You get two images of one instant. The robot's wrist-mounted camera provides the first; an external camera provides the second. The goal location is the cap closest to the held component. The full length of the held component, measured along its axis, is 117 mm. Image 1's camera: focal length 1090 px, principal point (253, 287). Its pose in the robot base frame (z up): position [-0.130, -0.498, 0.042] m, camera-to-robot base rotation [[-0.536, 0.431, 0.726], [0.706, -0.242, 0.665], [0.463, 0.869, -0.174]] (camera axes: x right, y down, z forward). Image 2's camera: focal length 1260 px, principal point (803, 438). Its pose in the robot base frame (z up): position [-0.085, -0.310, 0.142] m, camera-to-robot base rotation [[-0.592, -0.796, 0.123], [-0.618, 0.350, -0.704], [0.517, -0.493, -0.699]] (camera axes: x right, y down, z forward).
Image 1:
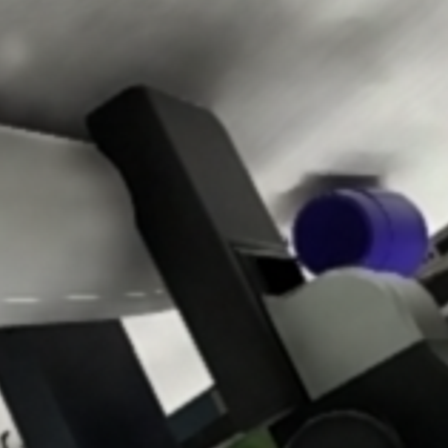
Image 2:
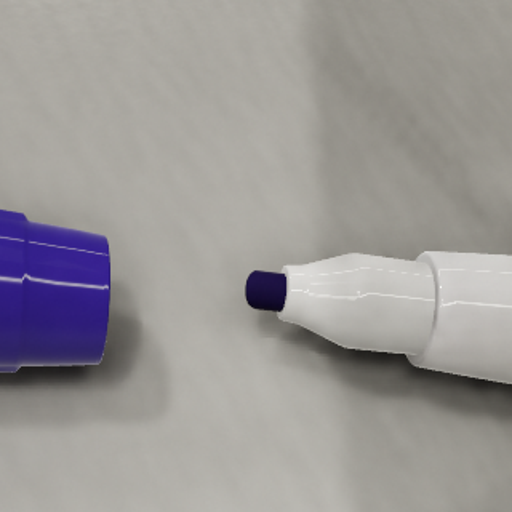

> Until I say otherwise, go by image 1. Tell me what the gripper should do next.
Move the held component 2.0 mm toward the top of the picture and 2.8 mm toward the viewer. Then push it straight in.
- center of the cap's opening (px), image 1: (331, 236)
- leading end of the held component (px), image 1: (281, 248)
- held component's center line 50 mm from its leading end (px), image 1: (120, 238)
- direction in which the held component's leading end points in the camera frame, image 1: [0.38, -0.01, 0.92]
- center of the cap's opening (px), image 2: (102, 300)
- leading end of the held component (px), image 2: (243, 287)
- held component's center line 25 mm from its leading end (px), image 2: (446, 311)
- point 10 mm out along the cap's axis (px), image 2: (199, 308)
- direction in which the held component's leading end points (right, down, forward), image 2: [-0.82, -0.06, -0.57]
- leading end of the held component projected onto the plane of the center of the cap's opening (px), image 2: (101, 274)
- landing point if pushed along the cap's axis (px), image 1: (315, 248)
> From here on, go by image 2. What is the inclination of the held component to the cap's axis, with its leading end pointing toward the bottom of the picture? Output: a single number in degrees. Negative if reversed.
-1.3
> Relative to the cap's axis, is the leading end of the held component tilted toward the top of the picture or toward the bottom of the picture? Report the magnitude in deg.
up, 1.3 degrees
